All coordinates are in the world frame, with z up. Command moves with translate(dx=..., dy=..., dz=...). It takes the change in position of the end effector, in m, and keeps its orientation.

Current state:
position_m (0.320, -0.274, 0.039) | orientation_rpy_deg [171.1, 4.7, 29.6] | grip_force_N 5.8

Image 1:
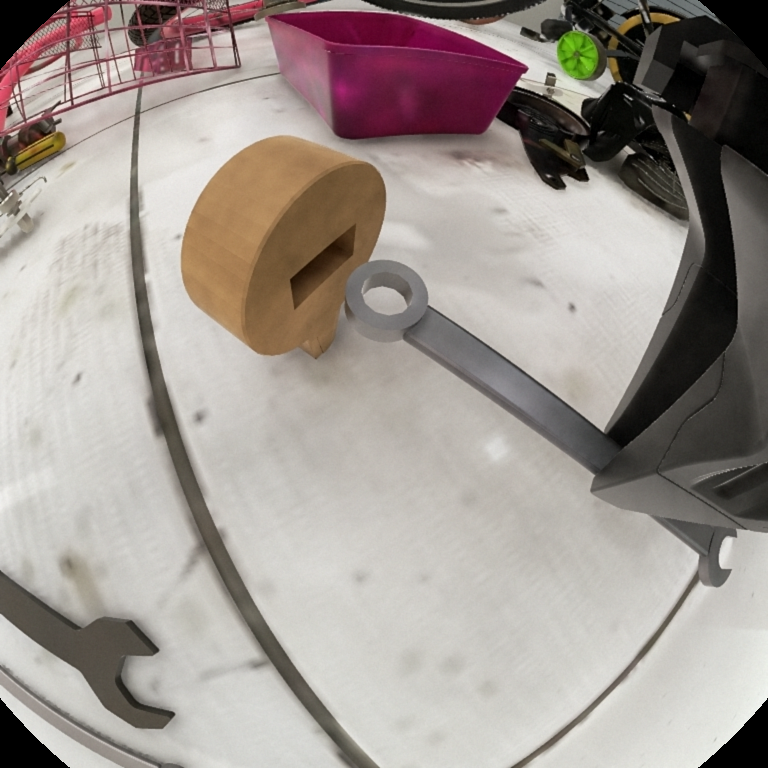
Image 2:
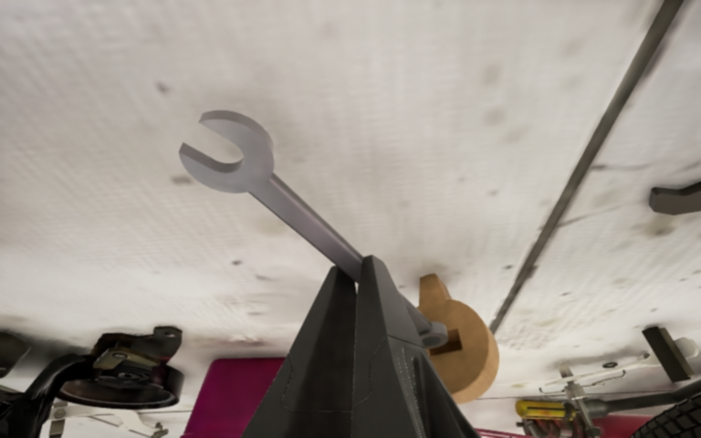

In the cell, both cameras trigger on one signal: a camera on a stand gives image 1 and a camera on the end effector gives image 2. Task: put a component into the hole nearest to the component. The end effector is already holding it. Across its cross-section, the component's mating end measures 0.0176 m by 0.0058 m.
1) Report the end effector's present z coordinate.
0.039
